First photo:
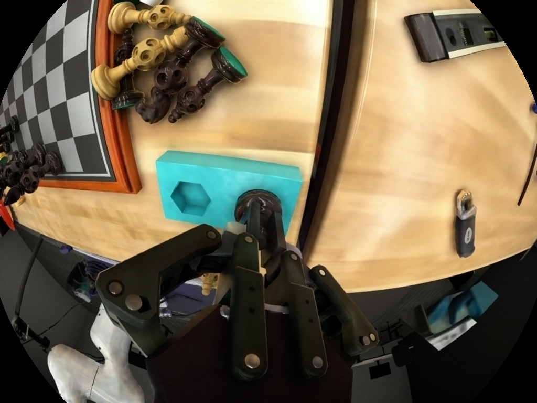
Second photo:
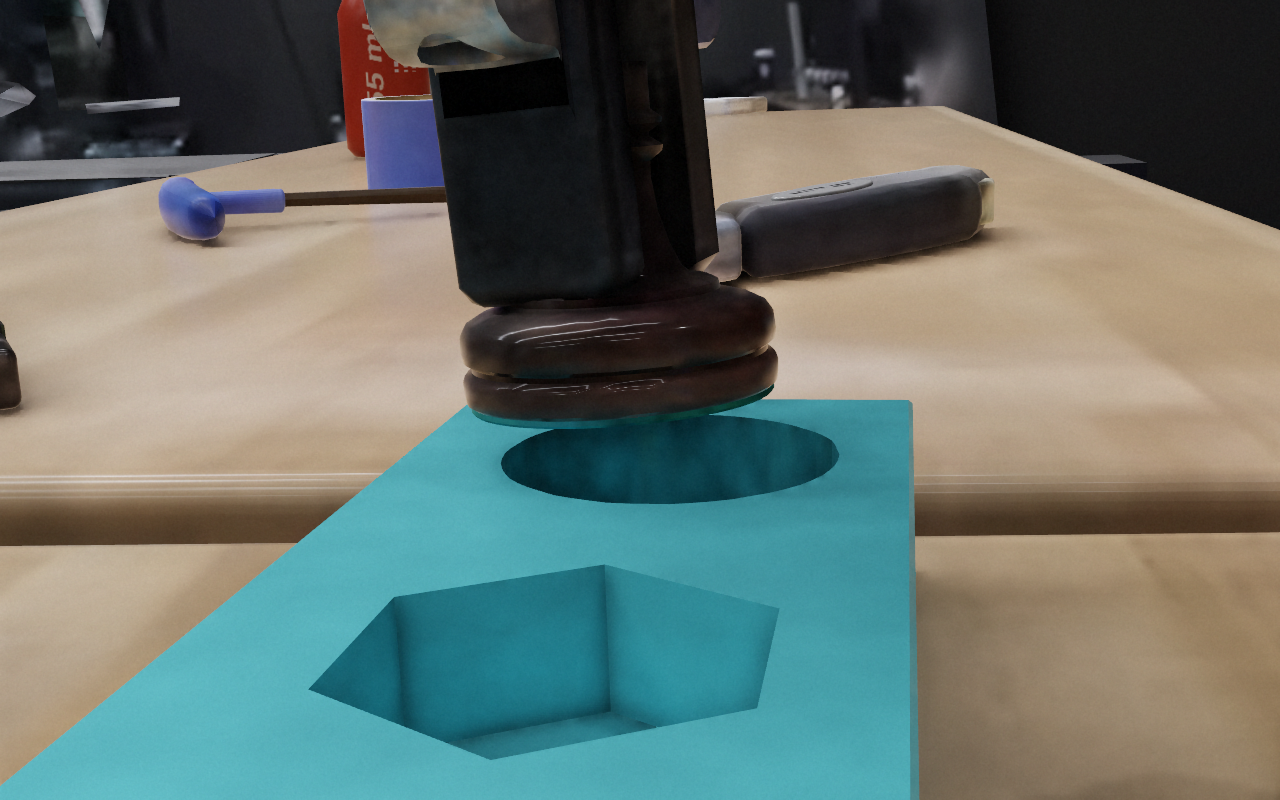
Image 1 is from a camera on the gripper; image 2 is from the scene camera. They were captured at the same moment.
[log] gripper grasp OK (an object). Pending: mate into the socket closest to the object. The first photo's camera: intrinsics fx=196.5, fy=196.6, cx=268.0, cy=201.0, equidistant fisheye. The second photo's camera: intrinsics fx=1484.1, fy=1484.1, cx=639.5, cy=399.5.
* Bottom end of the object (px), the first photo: (258, 209)
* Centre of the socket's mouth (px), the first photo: (258, 209)
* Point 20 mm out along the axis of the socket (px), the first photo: (257, 225)
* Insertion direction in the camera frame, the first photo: [0.02, -0.58, 0.81]
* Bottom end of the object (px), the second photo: (623, 398)
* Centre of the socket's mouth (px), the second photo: (668, 454)
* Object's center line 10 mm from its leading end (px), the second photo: (615, 314)
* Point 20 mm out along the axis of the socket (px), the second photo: (663, 286)
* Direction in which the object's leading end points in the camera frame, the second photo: [0.08, 0.98, 0.18]
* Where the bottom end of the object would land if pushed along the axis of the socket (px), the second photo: (625, 454)
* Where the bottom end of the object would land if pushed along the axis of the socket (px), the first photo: (259, 204)

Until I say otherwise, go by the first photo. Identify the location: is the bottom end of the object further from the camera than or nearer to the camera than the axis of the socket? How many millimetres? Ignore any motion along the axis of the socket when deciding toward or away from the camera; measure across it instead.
Nearer, 5.1 mm

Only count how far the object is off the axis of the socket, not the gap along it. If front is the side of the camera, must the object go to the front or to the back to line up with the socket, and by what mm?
To the back, 5.1 mm.

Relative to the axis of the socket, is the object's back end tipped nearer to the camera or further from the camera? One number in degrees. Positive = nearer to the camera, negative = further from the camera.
+3.1

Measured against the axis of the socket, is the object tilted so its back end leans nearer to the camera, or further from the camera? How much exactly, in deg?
Nearer, 3.1°

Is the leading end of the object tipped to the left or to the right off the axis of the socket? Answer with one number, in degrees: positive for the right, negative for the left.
-2.3

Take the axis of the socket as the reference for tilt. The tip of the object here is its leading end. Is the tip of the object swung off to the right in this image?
No.

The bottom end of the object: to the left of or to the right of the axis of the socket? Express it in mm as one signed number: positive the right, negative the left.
0.0

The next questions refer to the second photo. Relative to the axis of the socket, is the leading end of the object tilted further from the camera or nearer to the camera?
Nearer

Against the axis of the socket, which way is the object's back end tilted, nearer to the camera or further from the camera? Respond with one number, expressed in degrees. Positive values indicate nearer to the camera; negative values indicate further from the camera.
-2.6
